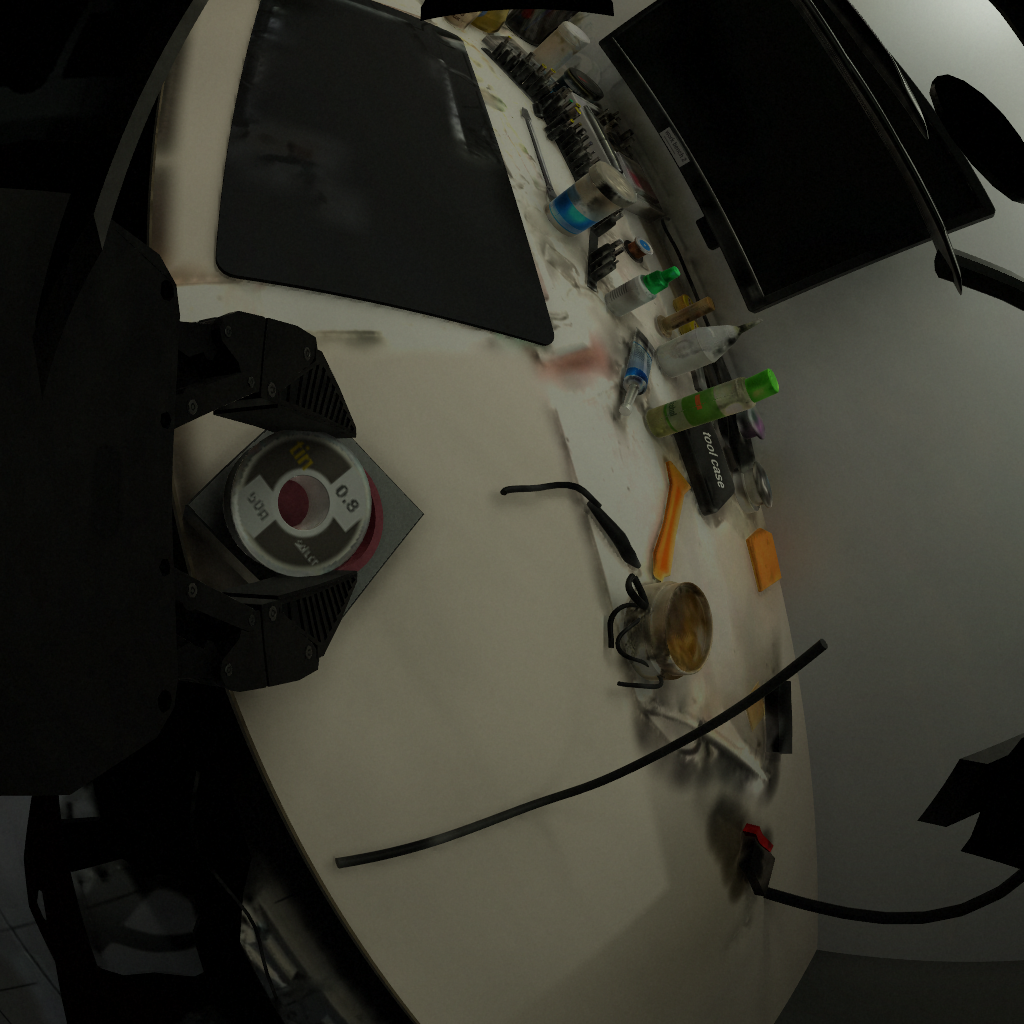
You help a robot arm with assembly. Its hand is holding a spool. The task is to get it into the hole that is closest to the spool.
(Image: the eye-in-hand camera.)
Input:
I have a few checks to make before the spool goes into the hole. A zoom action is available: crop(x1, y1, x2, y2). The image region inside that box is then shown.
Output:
crop(130, 390, 450, 710)
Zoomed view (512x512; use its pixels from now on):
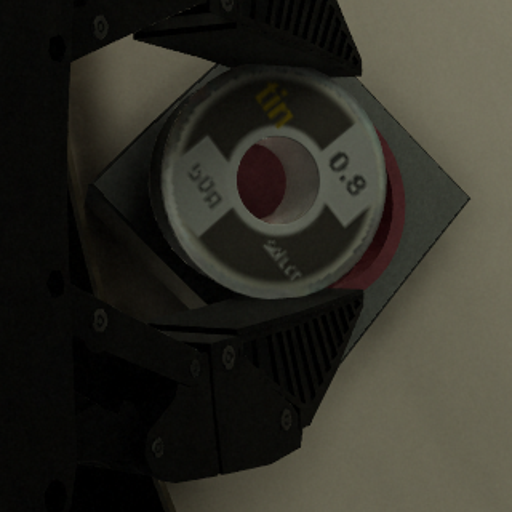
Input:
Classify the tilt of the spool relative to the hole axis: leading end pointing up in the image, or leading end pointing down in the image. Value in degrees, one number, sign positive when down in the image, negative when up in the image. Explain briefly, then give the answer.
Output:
Leading end at [249, 181]
30 mm back along its center line: [278, 182]
If it were straight, that would be at [279, 152]
The difference has a component of 29.1 px down in the image
At about 4.04 px/mm, that's 29.1 / 4.04 = 7.2 mm
Its rear end leans asin(7.2 / 30) = 14° that way, so its leading end points up in the image
=> -14
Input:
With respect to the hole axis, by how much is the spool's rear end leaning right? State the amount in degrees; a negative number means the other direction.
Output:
2
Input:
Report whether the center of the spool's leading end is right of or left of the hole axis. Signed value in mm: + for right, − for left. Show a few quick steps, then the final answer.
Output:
Leading end at [249, 181], hole at [303, 193]
Gap along the axis ≈ 10.4 mm
Pushed straight in, it lands at [241, 190]
Its miss has a component of 62.6 px left
Scale that way ≈ 3.31 px/mm
Offset = 62.6 / 3.31 = 18.9 mm
=> -18.9
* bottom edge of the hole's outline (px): [294, 293]
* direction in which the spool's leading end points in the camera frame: [-0.63, -0.02, 0.78]
